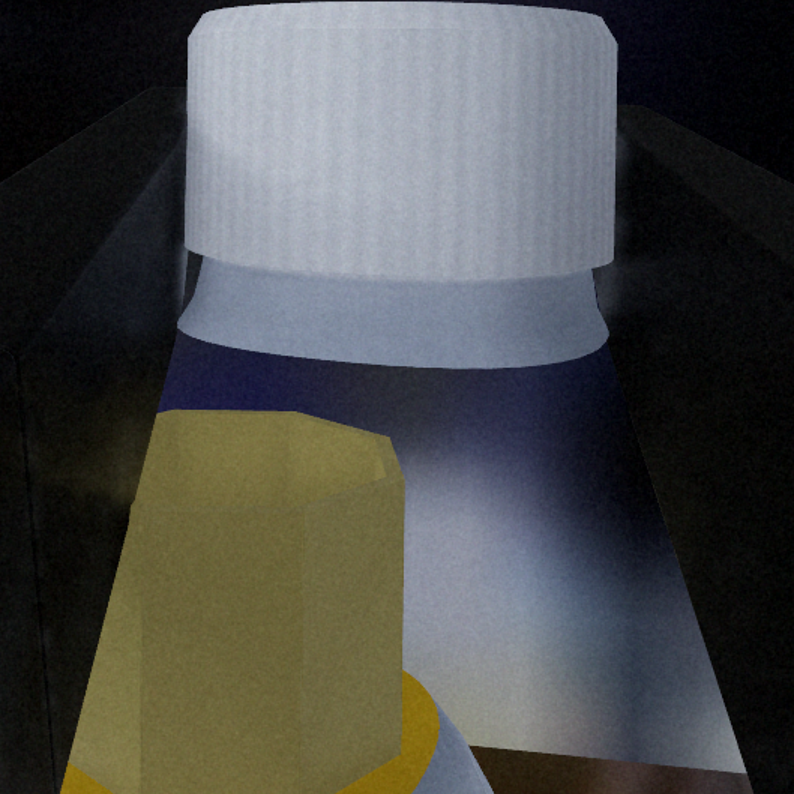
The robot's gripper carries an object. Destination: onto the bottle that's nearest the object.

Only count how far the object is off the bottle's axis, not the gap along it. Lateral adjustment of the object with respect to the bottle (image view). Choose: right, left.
Left
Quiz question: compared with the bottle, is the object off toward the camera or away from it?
Away from it
